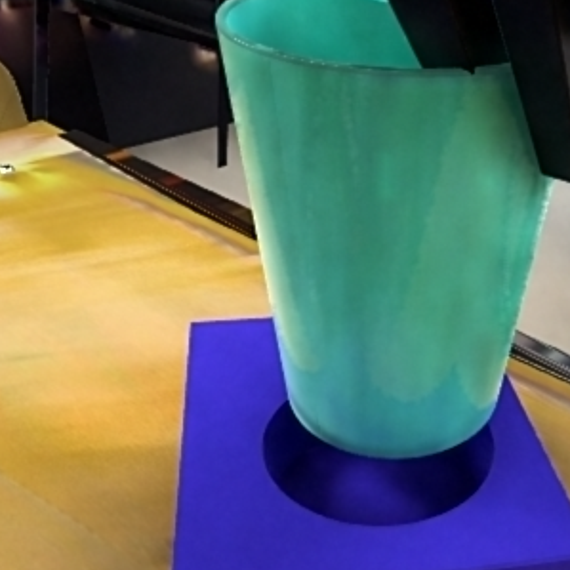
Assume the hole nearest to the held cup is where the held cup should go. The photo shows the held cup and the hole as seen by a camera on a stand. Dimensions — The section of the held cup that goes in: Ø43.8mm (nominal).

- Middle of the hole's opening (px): [379, 439]
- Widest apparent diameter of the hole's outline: 232 px
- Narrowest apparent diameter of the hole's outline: 154 px
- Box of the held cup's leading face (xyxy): [288, 329, 497, 461]
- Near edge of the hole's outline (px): [376, 526]
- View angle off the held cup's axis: 51°
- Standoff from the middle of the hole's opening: 8.0 mm
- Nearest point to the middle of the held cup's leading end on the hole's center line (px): [380, 408]

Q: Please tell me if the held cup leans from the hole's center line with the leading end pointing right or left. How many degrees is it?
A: 1° right

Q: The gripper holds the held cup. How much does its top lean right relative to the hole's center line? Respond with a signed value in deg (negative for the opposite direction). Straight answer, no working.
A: -1

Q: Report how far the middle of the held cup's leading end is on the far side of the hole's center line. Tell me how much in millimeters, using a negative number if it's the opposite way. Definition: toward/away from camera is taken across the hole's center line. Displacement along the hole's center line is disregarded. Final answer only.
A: 6.5

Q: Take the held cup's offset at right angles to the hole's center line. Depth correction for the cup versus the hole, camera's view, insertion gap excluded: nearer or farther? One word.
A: nearer

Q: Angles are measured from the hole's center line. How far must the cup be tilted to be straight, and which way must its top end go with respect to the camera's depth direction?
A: 2 degrees, top end away from the camera

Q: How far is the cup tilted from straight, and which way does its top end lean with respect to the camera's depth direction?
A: 2 degrees, top end toward the camera

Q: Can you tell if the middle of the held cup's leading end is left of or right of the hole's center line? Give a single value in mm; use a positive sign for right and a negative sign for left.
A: 2.5
